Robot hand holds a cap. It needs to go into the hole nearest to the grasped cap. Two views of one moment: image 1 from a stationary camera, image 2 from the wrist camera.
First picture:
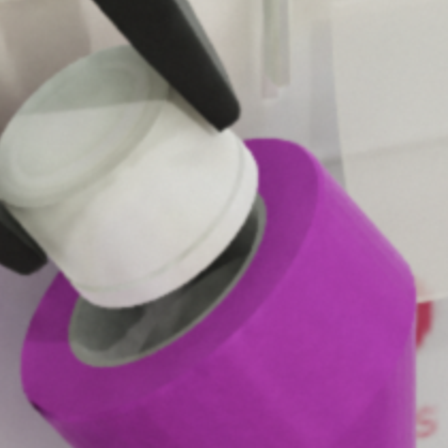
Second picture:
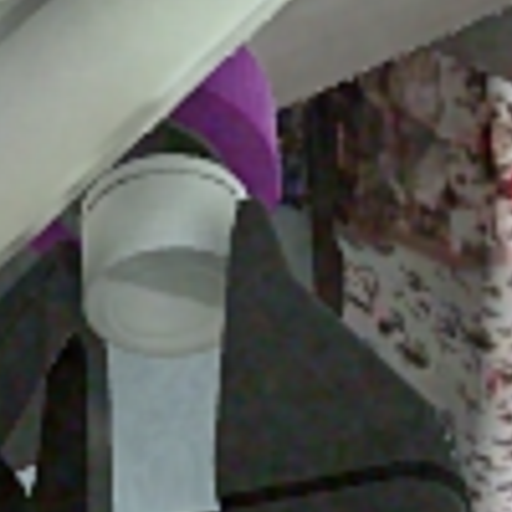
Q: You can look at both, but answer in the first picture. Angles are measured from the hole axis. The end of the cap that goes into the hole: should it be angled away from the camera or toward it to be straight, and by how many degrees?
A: Toward the camera, 6°
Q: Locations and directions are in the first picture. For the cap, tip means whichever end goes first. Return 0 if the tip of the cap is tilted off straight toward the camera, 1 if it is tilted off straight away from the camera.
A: 1
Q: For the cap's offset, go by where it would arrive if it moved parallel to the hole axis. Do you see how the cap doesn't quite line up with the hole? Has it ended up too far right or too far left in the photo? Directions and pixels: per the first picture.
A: It's ended up too far right.
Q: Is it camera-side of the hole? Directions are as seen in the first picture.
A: Yes.
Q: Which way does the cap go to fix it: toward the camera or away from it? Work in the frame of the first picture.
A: Away from the camera, 2 mm.
